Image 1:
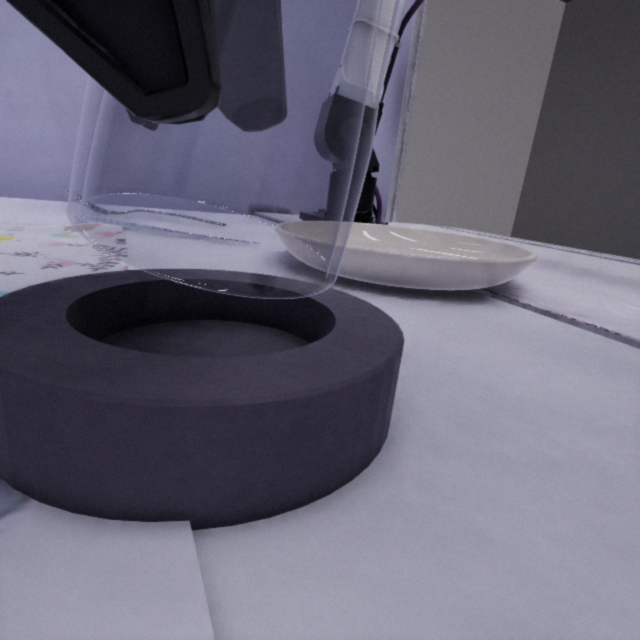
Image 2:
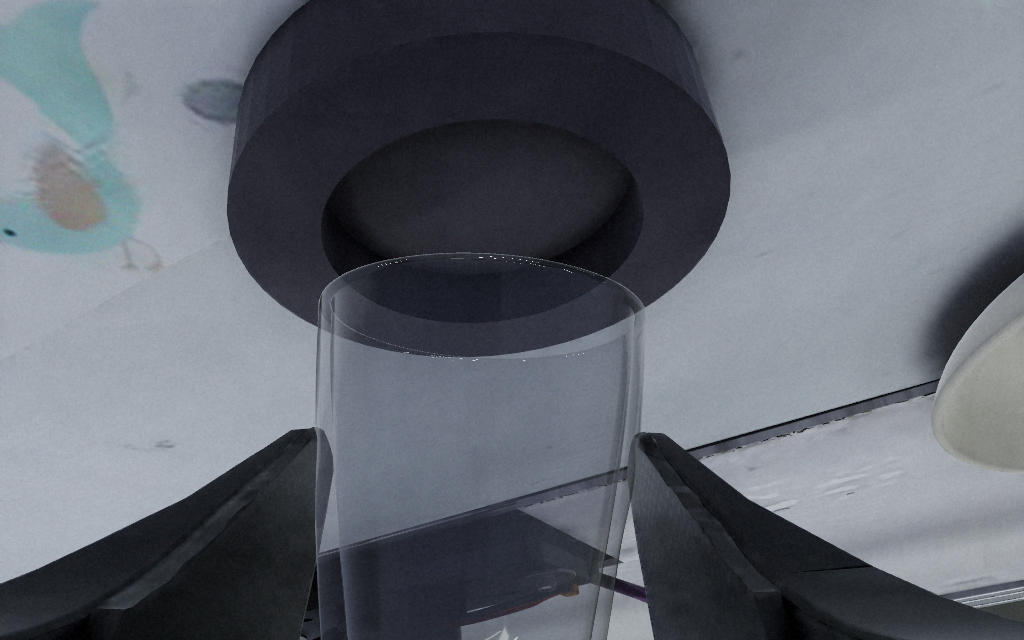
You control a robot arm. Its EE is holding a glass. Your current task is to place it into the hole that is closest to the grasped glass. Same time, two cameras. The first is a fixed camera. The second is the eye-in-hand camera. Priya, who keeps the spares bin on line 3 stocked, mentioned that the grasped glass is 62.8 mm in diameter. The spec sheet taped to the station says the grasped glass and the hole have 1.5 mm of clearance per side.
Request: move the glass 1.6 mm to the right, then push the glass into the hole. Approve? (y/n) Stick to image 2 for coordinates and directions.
No. Swing the glass's tail end 7° to the right and 13° toward the viewer, pivoting on its leading end. Then make that move, and slide it straight in.

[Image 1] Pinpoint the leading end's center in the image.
(215, 238)

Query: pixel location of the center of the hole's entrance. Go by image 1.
(211, 307)

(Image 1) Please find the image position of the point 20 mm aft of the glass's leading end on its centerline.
(234, 156)

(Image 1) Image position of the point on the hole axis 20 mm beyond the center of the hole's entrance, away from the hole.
(213, 230)

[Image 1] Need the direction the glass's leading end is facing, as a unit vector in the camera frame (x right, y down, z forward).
[-0.32, 0.85, 0.41]

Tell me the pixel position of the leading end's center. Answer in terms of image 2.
(483, 315)

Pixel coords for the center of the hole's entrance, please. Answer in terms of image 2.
(484, 237)

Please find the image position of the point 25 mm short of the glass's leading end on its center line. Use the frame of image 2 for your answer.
(478, 442)

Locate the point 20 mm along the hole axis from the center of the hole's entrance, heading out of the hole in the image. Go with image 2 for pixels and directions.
(492, 319)

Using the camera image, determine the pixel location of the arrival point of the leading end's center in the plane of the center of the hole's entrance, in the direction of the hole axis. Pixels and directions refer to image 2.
(477, 241)

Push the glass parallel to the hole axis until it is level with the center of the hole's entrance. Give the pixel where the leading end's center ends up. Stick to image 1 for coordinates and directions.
(213, 309)
